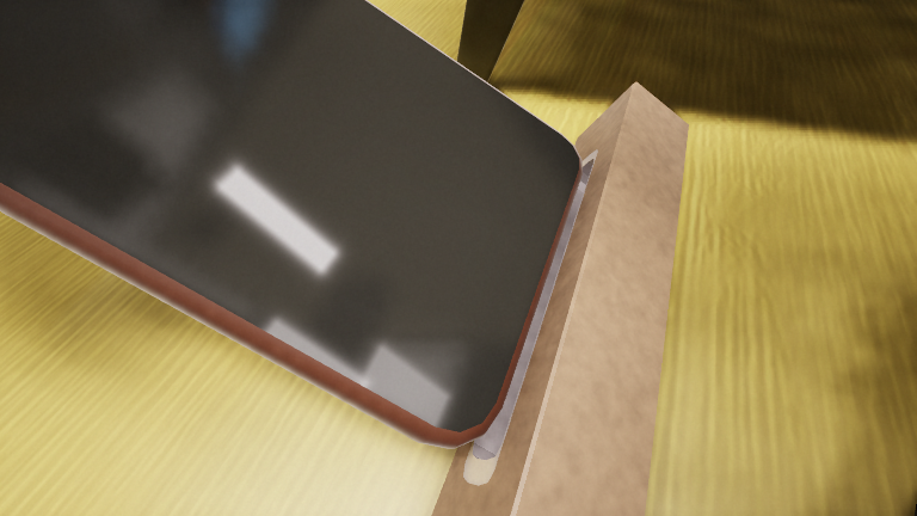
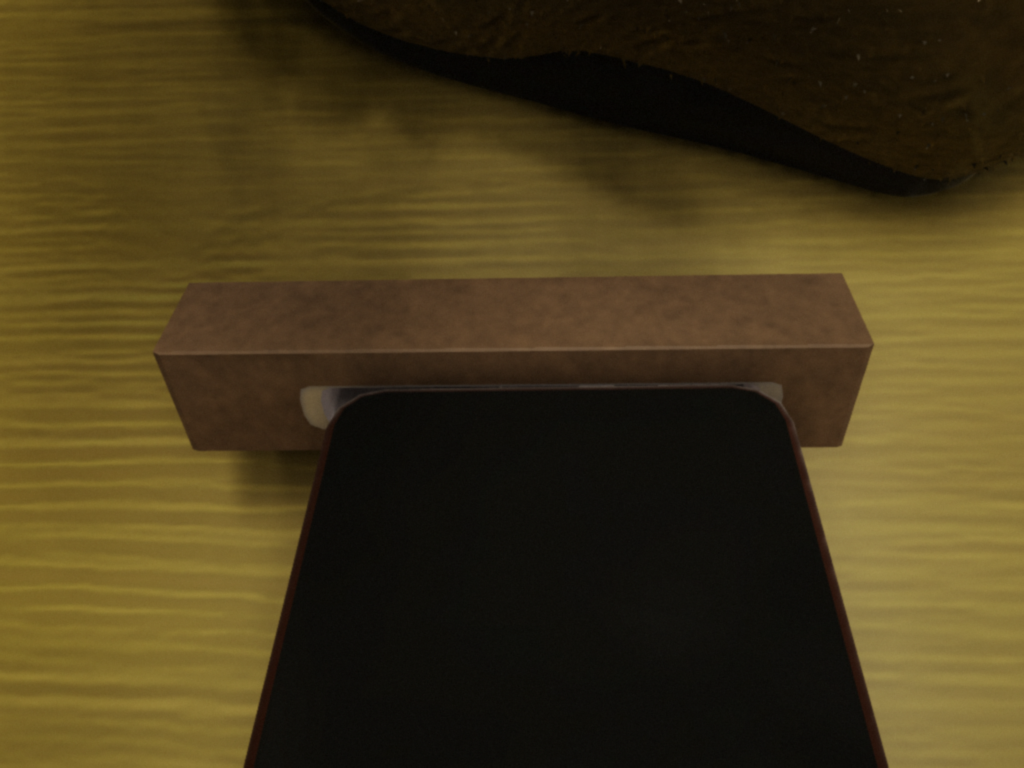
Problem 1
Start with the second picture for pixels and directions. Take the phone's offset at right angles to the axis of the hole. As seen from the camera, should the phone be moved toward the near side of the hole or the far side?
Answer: far
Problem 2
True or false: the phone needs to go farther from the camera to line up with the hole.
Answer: True
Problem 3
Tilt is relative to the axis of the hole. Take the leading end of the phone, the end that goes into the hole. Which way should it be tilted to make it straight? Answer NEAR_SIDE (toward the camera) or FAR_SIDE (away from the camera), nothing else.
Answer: FAR_SIDE
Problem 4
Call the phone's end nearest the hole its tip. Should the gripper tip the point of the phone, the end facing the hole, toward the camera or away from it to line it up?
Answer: Away from it
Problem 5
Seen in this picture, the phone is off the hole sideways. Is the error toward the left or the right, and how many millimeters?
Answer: Toward the right, 3 mm
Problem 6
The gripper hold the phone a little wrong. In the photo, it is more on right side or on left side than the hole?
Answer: Right side
